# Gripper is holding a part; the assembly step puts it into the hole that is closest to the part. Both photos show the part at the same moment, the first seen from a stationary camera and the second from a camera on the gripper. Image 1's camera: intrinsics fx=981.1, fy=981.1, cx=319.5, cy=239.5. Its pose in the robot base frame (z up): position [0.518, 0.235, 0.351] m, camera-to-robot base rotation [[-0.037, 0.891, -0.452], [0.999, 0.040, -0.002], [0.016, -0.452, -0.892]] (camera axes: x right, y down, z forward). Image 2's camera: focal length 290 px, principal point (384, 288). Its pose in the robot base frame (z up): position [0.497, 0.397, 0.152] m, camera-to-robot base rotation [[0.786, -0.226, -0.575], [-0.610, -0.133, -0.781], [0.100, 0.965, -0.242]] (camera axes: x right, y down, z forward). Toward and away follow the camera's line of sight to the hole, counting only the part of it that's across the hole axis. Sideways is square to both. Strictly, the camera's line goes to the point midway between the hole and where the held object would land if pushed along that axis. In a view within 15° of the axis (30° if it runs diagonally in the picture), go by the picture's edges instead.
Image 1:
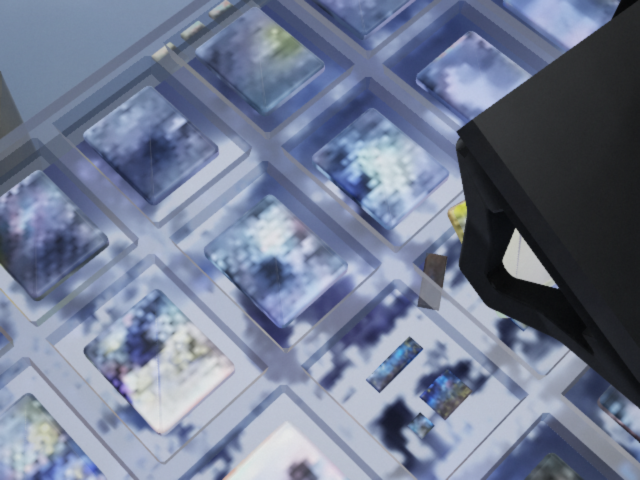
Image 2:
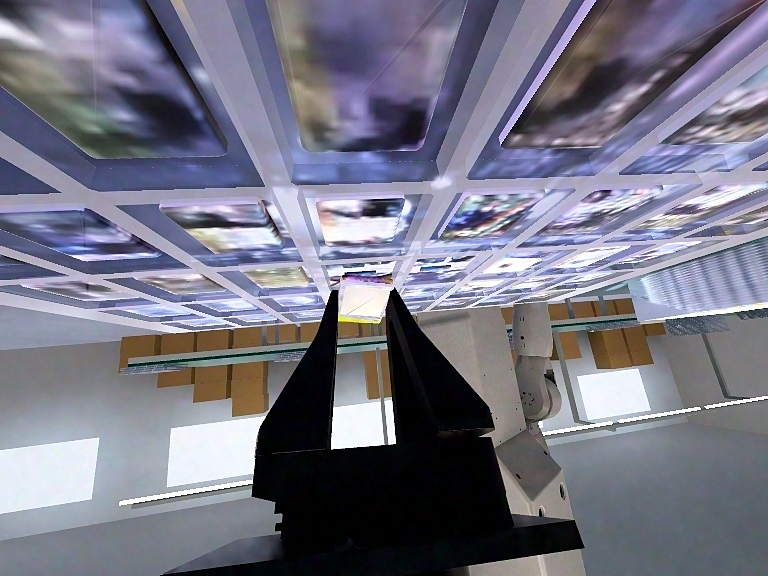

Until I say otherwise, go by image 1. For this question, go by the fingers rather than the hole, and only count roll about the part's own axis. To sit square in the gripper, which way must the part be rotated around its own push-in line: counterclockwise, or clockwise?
It must be rotated counterclockwise, by 6.6 degrees.
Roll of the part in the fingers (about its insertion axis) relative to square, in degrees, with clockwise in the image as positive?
6.6°
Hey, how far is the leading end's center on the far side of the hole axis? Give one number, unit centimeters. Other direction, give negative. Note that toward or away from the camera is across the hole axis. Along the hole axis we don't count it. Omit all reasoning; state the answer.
+0.27
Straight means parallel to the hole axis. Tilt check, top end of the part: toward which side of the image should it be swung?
Left
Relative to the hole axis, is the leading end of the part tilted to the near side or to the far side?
Far side
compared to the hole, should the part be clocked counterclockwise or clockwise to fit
counterclockwise
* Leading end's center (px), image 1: (508, 243)
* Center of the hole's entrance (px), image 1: (520, 275)
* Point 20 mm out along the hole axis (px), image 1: (536, 242)
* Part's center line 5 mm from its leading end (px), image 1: (518, 241)
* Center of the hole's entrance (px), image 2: (362, 277)
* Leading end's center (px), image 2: (362, 297)
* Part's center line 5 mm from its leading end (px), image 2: (362, 304)
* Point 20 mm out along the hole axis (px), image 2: (365, 316)
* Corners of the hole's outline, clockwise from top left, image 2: (320, 265), (404, 259), (391, 286), (329, 291)
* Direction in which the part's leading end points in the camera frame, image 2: [-0.11, -0.74, 0.67]
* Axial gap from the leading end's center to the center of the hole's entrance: 0.86 cm
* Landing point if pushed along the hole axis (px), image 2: (360, 281)
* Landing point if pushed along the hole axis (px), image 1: (502, 257)
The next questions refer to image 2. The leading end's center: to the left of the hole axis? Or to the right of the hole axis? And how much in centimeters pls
0.08 cm left
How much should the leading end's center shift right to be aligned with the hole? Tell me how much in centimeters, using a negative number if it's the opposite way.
+0.08
